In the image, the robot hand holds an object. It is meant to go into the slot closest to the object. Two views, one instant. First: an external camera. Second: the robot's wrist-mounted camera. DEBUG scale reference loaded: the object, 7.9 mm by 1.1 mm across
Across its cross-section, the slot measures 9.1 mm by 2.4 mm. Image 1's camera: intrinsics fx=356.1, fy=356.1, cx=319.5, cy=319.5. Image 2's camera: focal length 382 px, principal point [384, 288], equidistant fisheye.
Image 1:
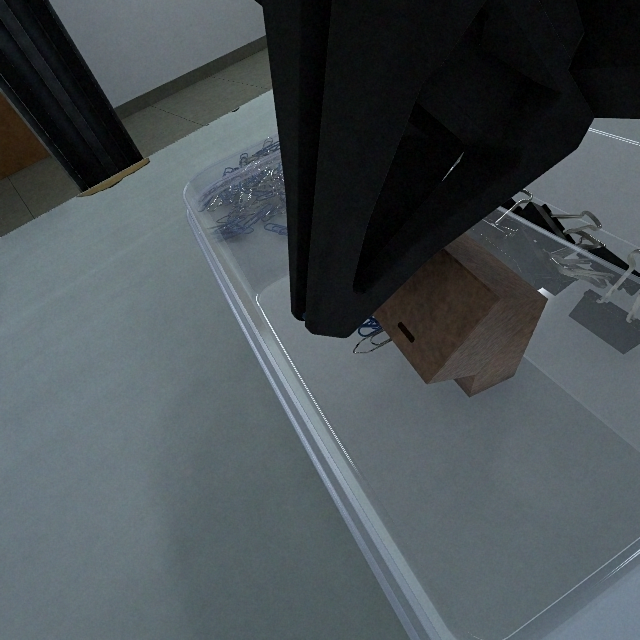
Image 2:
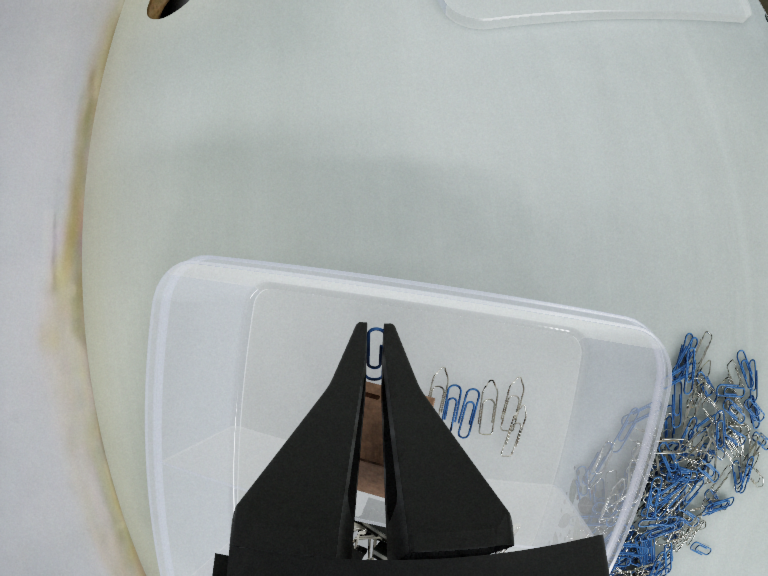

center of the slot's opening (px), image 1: [406, 332]
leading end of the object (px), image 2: [373, 380]
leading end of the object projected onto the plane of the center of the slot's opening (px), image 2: [372, 402]
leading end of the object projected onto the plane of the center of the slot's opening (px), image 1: [406, 319]
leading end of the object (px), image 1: [376, 321]
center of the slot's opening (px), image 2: [369, 395]
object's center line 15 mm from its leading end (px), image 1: [341, 320]
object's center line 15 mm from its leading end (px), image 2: [374, 354]
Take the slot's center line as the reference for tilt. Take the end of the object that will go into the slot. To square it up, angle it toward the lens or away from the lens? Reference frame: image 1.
Toward the lens
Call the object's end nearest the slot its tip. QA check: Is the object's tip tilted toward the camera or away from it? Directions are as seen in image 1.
The tip is tilted 2.2° away from the camera.
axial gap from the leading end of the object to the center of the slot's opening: 14 mm
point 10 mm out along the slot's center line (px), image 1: [385, 333]
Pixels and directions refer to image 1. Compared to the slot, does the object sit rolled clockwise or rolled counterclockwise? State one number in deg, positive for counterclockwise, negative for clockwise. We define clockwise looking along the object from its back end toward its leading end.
14.2
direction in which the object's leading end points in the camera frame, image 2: [-0.04, 0.78, 0.63]
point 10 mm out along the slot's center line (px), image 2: [369, 379]
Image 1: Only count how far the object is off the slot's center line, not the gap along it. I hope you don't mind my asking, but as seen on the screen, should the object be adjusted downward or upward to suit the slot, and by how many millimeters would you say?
Downward, 4 mm
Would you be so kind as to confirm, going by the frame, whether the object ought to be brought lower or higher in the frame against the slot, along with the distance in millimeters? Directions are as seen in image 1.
Lower, 4 mm
